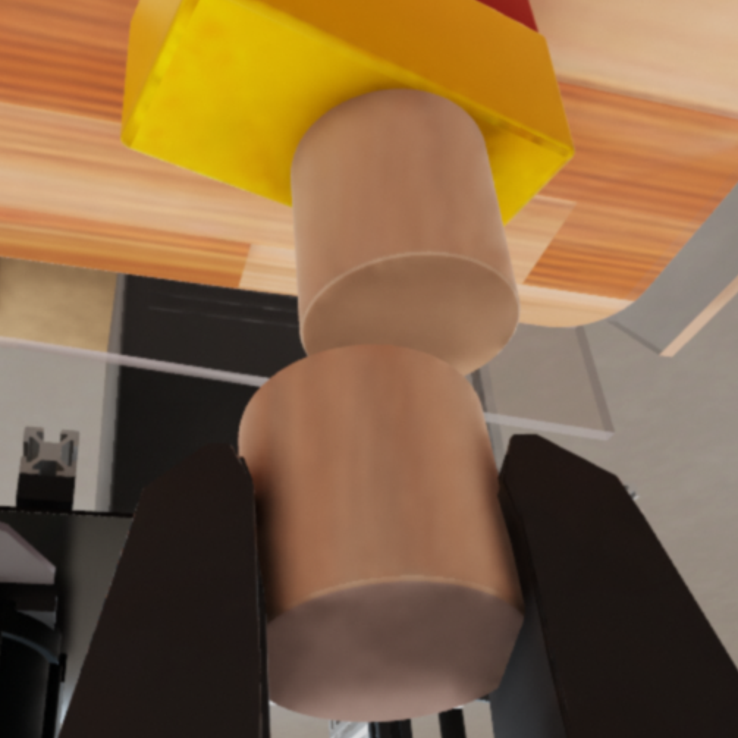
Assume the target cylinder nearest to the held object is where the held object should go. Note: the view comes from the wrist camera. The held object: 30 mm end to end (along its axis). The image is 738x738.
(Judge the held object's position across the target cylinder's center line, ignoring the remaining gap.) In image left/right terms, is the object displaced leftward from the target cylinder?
Yes
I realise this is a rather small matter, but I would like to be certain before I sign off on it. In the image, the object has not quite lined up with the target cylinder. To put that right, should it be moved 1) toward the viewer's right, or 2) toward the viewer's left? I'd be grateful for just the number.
1
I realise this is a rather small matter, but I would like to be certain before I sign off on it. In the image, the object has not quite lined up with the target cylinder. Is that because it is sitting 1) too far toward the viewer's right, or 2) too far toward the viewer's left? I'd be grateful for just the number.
2
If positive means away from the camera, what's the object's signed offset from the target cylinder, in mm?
-2.2 mm
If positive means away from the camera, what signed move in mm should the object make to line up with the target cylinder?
+2.2 mm
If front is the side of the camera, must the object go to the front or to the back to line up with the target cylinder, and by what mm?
To the back, 2.2 mm.
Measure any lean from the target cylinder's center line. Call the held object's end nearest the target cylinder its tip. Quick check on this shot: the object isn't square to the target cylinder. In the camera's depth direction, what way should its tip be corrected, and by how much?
Toward the camera, 10°
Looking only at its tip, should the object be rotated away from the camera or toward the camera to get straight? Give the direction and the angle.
Toward the camera, 10°
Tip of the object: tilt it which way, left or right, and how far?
2° to the right
